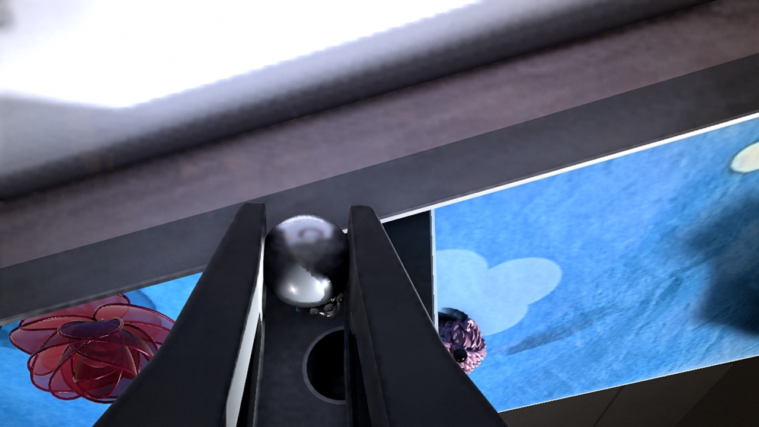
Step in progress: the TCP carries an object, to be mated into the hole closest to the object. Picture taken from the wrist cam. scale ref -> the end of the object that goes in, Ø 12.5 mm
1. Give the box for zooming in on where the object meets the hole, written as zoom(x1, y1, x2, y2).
zoom(180, 110, 490, 420)
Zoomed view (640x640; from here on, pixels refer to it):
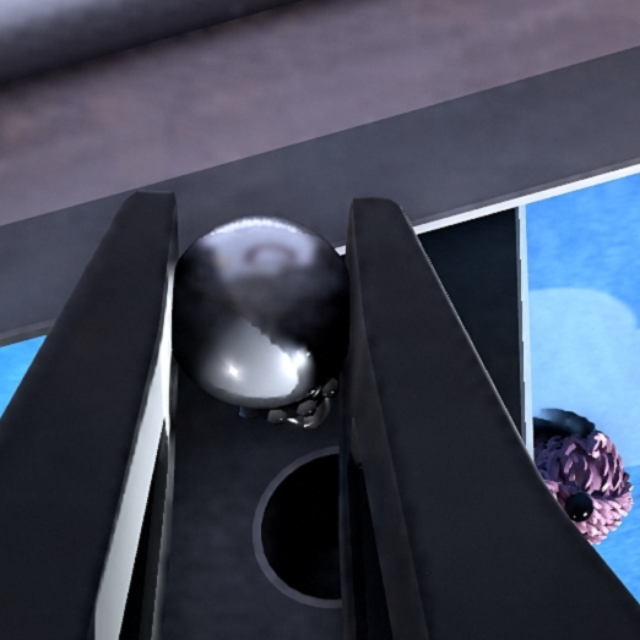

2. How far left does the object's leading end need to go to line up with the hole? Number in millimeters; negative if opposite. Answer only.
0.2

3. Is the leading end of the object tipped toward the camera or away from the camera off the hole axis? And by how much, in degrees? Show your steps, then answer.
Leading end at x=306, y=425
20 mm back along its center line: x=248, y=279
If it were straight, that would be at x=255, y=281
The difference has a component of 3.7 px away from the camera
At about 11.86 px/mm, that's 3.7 / 11.86 = 0.3 mm
Its tail end leans asin(0.3 / 20) = 1° that way, so its leading end points toward the camera
Answer: toward, 1°

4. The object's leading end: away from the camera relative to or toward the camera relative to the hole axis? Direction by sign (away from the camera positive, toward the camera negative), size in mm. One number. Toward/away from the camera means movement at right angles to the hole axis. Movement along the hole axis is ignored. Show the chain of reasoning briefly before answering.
Leading end at x=306, y=425, hole at x=339, y=523
Gap along the axis ≈ 22.8 mm
Pushed straight in, it lands at x=350, y=548
Its miss has a component of 27.5 px toward the camera
Scale that way ≈ 10.03 px/mm
Offset = 27.5 / 10.03 = 2.7 mm
Answer: -2.7

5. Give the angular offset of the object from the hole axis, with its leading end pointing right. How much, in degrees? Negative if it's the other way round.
1
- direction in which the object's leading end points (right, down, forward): [0.14, 0.60, 0.78]
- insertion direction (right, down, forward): [0.12, 0.60, 0.79]
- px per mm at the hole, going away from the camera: 9.9
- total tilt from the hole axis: 2°
